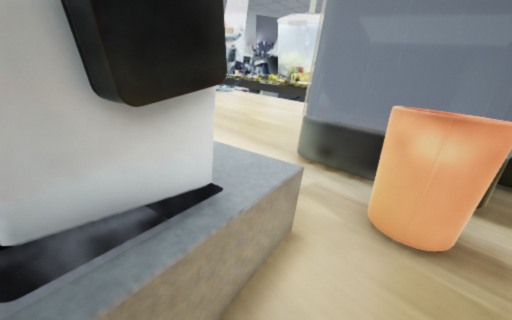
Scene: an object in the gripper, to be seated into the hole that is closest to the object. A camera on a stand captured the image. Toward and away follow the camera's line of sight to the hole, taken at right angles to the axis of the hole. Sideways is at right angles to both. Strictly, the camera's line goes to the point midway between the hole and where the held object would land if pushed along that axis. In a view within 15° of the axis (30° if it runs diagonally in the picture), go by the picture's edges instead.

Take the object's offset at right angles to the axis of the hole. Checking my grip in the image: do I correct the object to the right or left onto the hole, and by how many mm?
Left, 1.9 mm

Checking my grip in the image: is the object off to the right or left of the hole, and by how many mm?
Right, 1.9 mm

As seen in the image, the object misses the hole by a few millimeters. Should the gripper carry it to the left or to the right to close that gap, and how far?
To the left, 1.9 mm

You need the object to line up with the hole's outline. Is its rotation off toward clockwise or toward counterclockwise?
It's off toward clockwise.

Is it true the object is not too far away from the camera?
No

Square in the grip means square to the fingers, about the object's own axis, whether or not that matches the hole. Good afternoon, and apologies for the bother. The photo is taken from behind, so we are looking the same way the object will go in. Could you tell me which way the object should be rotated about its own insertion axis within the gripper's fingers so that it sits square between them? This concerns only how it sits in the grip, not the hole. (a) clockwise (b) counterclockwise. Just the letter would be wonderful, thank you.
b
